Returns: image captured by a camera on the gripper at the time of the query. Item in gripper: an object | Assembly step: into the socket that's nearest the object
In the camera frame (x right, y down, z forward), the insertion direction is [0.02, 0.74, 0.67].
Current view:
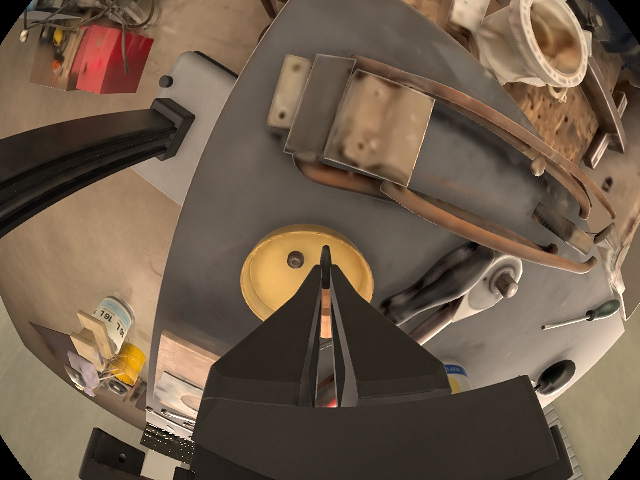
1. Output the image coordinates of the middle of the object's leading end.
(325, 286)
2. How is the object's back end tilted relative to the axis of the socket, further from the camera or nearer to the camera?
Further
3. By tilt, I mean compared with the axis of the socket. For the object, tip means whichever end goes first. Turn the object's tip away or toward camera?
away
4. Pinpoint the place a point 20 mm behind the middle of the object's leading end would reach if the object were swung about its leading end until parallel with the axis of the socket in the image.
(325, 256)
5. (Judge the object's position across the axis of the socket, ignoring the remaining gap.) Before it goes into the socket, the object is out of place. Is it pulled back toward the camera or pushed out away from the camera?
Pulled back
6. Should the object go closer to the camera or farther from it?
Farther
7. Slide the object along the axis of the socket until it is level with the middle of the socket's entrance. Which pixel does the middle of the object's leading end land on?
(326, 307)
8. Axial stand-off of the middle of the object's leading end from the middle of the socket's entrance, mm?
18.8 mm
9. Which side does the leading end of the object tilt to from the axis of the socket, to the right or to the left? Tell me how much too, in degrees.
Left, 0.4 degrees
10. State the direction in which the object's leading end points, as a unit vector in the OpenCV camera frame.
[0.02, 0.80, 0.60]
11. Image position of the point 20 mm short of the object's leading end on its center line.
(325, 253)
